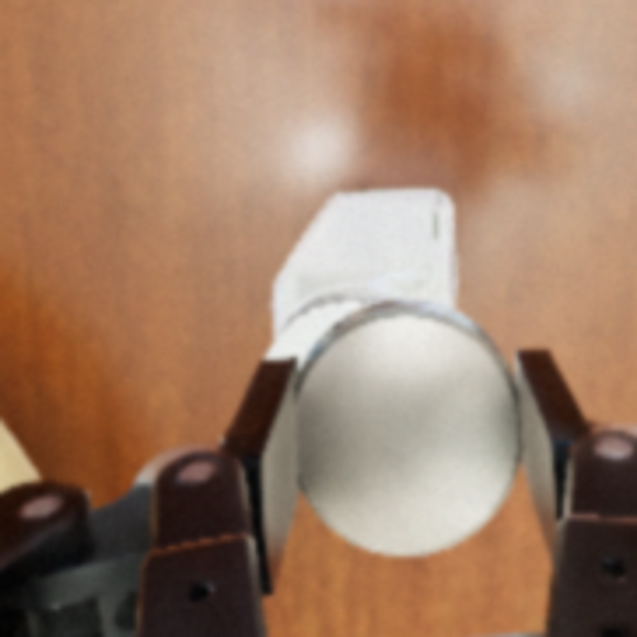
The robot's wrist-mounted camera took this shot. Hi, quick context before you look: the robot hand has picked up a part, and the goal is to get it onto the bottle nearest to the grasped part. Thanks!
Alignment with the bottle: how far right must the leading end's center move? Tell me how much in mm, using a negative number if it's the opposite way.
-10.9
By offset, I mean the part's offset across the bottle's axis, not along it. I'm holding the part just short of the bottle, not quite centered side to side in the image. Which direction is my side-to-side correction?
Leftward.
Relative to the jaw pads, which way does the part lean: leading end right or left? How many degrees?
0°
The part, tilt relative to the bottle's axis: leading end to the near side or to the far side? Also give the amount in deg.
17° to the far side
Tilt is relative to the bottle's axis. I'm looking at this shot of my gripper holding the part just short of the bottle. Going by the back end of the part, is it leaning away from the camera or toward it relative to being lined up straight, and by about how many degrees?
Toward the camera, 17°
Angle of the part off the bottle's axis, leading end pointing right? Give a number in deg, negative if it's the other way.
0
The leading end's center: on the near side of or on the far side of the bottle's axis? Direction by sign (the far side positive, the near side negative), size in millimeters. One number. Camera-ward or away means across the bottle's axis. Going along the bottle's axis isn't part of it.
-3.3
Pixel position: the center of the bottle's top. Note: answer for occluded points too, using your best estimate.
(351, 403)
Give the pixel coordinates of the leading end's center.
(405, 416)
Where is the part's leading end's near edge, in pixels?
(426, 300)
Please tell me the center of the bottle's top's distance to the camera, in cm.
16.9 cm
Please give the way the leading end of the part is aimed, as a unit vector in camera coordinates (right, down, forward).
[0.00, 0.13, 0.99]
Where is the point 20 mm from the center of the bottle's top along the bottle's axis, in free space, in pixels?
(337, 458)
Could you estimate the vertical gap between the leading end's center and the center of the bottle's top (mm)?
6.8
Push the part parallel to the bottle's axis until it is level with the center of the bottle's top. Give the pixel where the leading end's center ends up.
(407, 399)
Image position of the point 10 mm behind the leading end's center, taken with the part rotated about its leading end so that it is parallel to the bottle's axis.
(402, 444)
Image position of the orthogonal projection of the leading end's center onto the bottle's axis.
(347, 420)
